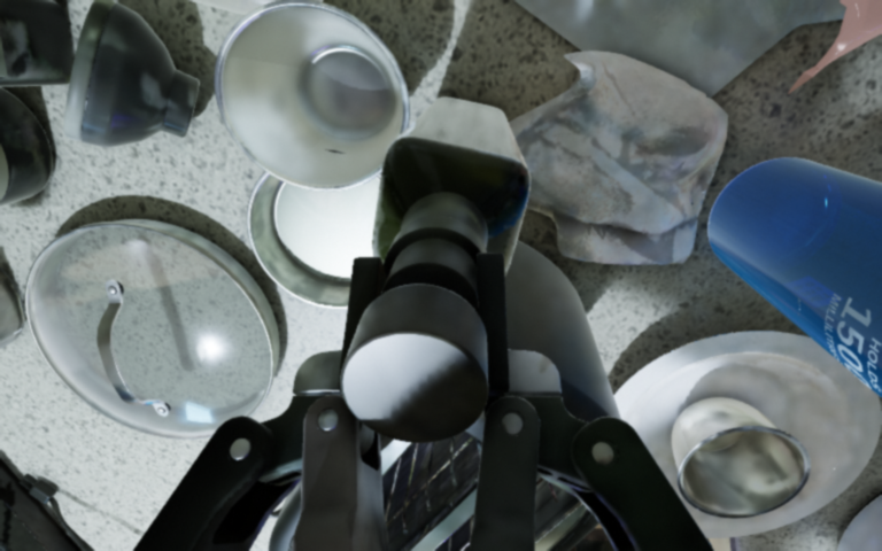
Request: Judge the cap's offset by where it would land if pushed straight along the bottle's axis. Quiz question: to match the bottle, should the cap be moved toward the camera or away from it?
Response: Toward it
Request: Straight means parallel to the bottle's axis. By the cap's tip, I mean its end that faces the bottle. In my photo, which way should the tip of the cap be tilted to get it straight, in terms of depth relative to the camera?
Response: Away from the camera
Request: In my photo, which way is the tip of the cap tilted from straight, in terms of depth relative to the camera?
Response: Toward the camera
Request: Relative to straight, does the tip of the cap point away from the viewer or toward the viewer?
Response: toward
